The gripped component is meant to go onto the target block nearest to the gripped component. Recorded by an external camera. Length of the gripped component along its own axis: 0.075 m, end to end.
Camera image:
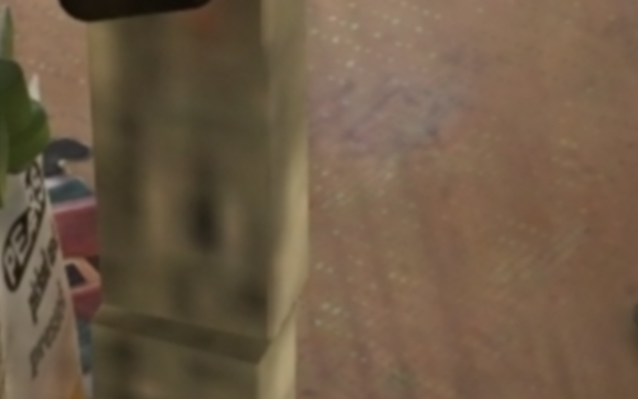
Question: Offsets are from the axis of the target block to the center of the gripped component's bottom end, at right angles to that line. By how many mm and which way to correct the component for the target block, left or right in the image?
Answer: 1.7 mm left

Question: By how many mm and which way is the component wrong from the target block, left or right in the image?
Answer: 1.7 mm right

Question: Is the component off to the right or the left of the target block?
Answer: It's off to the right.
